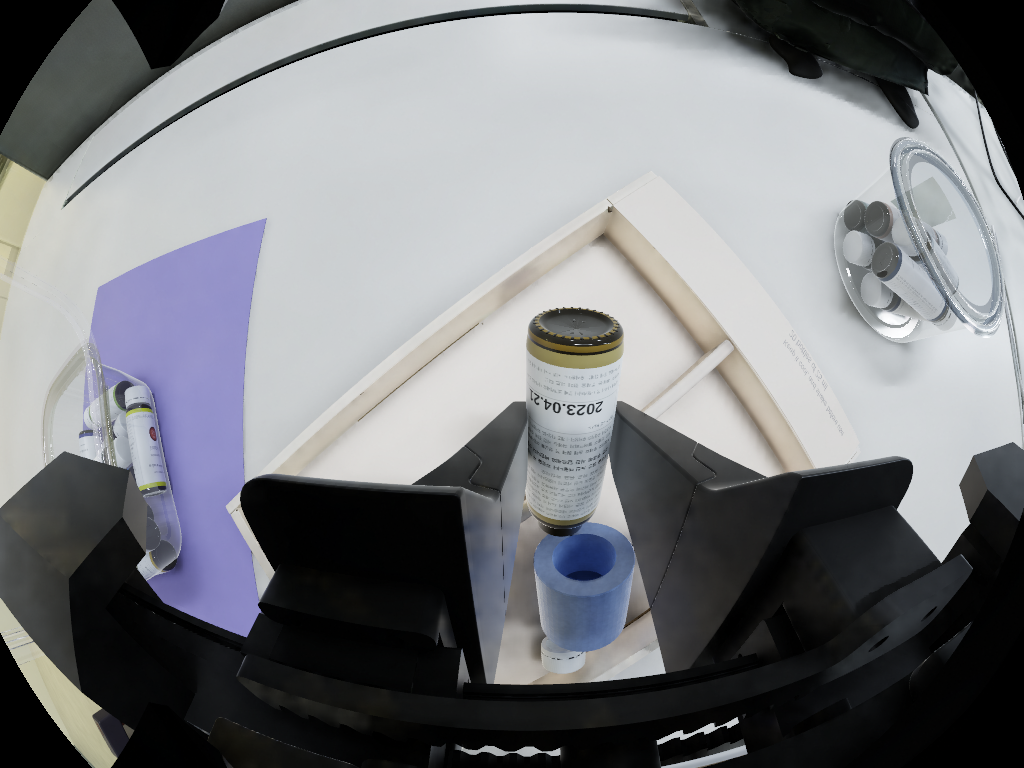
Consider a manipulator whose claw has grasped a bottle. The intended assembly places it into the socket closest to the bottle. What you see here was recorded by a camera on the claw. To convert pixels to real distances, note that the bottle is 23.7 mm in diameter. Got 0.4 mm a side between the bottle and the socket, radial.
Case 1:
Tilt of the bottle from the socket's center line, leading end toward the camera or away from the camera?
away
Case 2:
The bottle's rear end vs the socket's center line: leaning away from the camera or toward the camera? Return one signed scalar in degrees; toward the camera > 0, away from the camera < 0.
7.5
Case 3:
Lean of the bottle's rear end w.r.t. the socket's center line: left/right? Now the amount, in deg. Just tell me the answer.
right, 6.0°
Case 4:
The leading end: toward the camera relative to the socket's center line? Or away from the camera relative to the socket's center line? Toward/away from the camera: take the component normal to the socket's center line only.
toward
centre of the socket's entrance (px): [584, 556]
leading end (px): [560, 518]
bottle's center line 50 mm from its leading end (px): [571, 393]
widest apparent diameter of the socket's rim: 64 px
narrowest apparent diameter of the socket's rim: 47 px
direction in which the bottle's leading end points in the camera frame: [0.02, 0.86, 0.52]
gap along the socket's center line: 2.44 cm
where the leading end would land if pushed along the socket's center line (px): [562, 563]
